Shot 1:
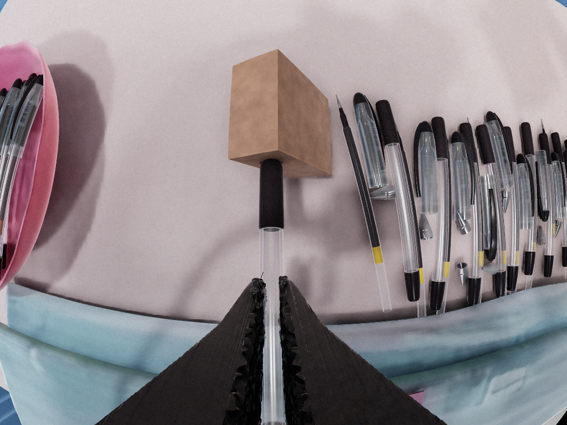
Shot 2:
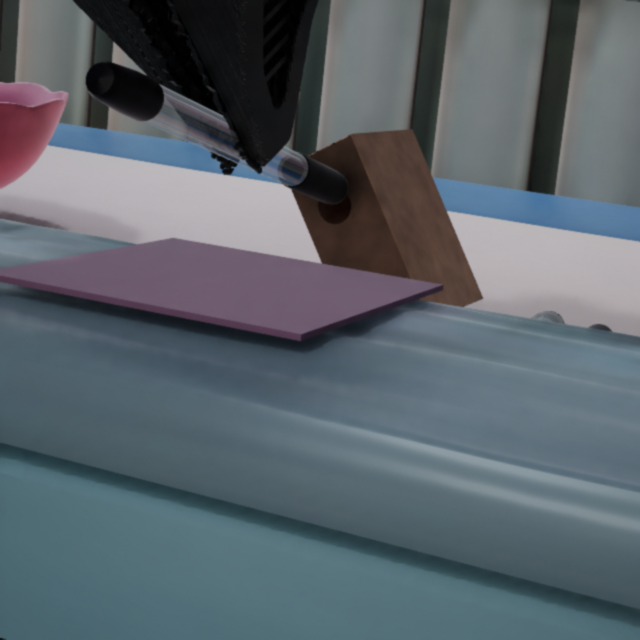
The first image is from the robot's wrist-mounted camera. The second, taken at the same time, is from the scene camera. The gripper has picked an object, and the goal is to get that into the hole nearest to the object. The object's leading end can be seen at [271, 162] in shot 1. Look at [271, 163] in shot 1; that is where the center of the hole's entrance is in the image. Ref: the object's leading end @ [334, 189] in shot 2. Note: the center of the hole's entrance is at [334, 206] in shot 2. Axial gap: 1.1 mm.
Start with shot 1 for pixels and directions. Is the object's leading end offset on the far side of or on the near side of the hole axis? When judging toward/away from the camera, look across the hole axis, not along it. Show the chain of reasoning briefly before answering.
Shot 1: leading end at [271, 162], hole at [271, 163]
Shot 2: leading end at [334, 189], hole at [334, 206]
Let g be the gap along the axis, d the offset away from shot 1's camera, and s the offset to the right in shot 1
s ≈ 0.0 mm
In shot 1 it looks -0.1 mm out along the axis: 0.97 g + 0.23 d = -0.1
In shot 2 it looks -4.7 mm across the axis (down is positive): 0.95 d + 0.32 s = -4.7
Solving: g = 1.1 mm, d = -4.9 mm
Final answer: Near side

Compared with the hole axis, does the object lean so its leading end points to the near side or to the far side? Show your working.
If it were straight, the object would be seen about 77° from end-on
It's seen about 62° from end-on
Its tail end leans 77 - 62 = 15° to the near side, so its leading end points to the far side
Final answer: Far side

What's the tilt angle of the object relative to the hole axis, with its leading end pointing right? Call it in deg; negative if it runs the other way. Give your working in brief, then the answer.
Leading end at [271, 162]
50 mm back along its center line: [271, 285]
If it were straight, that would be at [272, 283]
The difference has a component of 0.8 px left
At about 2.56 px/mm, that's 0.8 / 2.56 = 0.3 mm
Its tail end leans asin(0.3 / 50) = 0° that way
Final answer: 0

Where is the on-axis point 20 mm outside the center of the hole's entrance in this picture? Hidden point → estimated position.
[271, 208]

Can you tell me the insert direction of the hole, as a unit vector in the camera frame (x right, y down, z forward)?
[-0.01, -1.00, 0.05]

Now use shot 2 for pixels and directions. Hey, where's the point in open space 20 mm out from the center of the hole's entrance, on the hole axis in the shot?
[303, 211]

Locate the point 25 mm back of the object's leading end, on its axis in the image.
[298, 171]

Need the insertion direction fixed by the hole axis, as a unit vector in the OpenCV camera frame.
[0.43, -0.14, 0.89]

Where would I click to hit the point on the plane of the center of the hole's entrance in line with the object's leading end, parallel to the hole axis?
[336, 188]

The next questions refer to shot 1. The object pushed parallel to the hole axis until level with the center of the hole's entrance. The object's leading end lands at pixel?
[271, 160]
